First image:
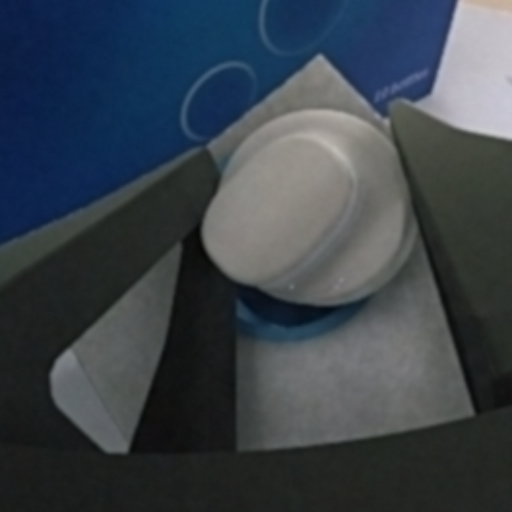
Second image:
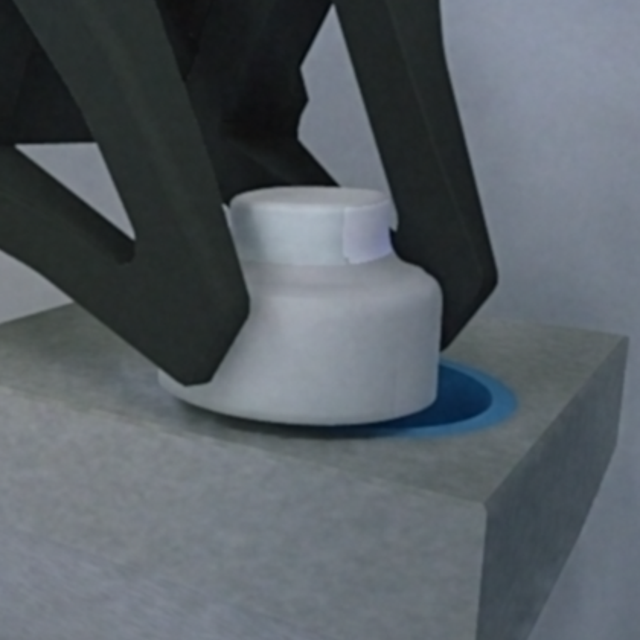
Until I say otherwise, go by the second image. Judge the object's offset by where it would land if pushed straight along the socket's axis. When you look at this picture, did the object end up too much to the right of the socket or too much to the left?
left
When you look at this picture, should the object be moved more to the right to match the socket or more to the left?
right
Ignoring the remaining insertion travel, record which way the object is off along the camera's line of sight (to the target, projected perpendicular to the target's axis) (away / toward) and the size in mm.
Toward, 7 mm
